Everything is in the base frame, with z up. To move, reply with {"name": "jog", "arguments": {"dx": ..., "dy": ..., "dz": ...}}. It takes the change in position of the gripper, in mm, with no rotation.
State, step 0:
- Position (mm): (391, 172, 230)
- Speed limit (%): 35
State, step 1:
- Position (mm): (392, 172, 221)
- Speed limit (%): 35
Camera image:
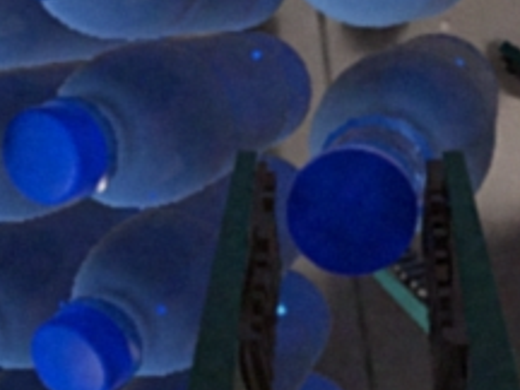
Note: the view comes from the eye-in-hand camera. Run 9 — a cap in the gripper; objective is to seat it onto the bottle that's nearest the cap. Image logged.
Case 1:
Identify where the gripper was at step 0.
(391, 172, 230)
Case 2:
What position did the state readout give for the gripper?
(392, 172, 221)
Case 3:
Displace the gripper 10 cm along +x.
{"name": "jog", "arguments": {"dx": 100, "dy": 0, "dz": 0}}
